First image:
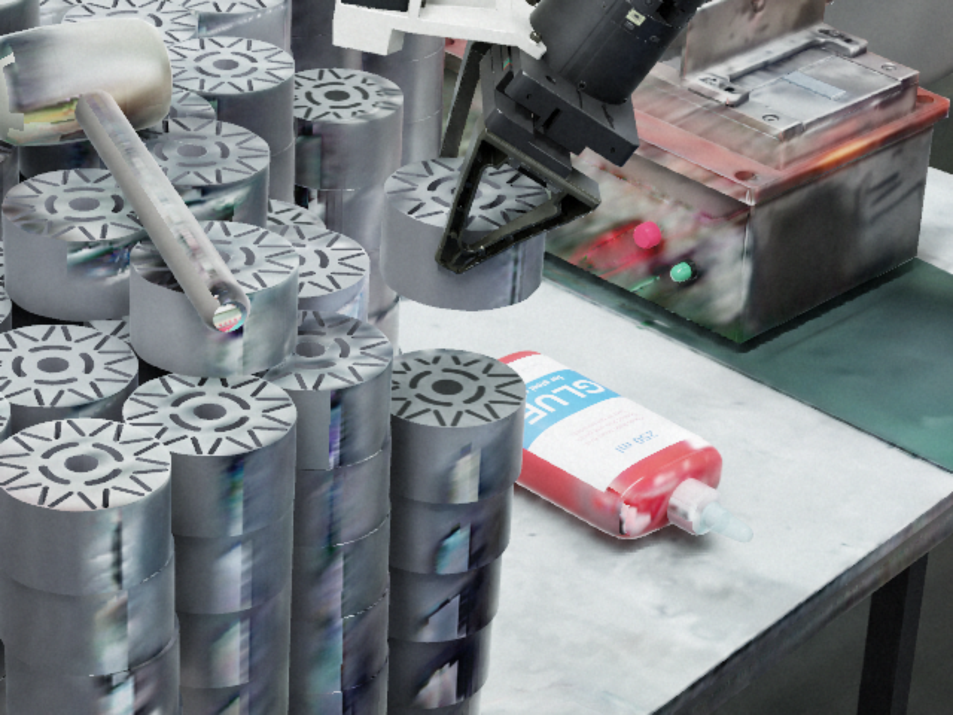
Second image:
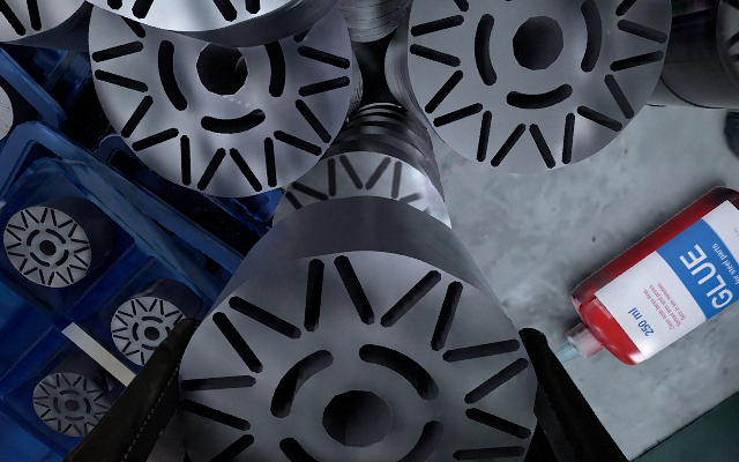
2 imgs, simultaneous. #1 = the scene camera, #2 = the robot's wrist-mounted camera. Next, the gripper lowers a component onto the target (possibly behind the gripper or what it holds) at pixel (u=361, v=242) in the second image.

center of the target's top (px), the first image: (447, 387)
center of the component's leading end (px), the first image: (460, 272)
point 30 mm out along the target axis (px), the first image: (450, 330)
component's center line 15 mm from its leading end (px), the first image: (462, 243)
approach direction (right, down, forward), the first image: [-0.05, 0.87, 0.48]
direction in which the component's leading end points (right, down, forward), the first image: [-0.07, 0.87, 0.48]
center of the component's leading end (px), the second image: (360, 320)
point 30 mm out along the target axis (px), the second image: (360, 270)
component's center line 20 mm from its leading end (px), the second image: (359, 361)
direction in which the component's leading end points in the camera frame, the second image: [0.00, -0.32, 0.95]
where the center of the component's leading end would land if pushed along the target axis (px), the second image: (362, 250)
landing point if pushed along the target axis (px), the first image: (454, 386)

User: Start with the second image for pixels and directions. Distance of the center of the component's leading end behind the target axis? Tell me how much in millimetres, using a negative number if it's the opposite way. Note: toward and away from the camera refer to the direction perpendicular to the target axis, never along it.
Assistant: 3.4

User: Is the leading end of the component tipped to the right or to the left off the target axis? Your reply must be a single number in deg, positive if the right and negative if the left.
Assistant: 0

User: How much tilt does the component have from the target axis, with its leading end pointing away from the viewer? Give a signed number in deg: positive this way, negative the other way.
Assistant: -1

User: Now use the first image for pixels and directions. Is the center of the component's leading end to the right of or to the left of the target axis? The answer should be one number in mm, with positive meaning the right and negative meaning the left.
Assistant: 3.4

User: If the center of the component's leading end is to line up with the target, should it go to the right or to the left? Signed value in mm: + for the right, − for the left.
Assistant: -3.4

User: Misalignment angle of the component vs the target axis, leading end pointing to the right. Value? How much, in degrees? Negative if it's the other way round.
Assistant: -1
